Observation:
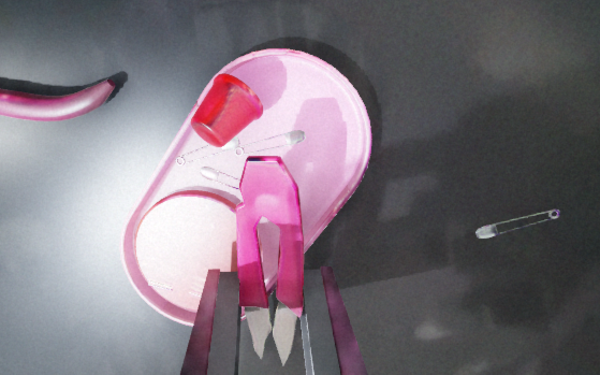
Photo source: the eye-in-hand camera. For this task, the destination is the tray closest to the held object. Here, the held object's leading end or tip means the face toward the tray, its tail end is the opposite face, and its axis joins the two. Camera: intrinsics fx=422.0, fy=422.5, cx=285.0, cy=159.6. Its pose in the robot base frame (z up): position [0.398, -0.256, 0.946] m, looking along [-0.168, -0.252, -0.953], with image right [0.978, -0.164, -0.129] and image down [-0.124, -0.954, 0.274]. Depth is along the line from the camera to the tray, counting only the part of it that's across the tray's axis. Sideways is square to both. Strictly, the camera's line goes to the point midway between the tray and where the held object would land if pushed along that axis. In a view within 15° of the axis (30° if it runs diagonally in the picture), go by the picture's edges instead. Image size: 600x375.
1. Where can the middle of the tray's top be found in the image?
x=235, y=204
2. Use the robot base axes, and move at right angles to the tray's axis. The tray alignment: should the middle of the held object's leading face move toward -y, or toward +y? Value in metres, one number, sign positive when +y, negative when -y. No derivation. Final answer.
0.0231
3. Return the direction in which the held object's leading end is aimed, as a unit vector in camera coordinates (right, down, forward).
[0.18, -0.47, 0.87]
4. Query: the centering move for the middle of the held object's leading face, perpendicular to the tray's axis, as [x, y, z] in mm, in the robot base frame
[-12.2, 23.1, 0.0]
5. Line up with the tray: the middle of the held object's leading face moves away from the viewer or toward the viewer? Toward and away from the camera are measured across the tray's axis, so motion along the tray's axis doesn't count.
Toward
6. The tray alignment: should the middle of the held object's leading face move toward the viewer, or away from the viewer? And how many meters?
0.0129 m toward
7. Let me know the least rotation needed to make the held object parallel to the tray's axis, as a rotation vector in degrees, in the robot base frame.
[-12, 5, 0]
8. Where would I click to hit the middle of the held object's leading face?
x=272, y=272
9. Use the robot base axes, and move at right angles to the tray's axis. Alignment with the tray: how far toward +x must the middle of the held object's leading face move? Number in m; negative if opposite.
-0.0122
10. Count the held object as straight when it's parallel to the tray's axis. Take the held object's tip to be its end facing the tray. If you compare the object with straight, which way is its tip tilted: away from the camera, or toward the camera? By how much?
Toward the camera, 12 degrees
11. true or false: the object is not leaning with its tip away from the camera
true
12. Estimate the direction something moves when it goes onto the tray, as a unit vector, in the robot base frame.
[0.00, 0.00, -1.00]
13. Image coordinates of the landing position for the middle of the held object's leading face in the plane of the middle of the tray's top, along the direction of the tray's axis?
x=276, y=256
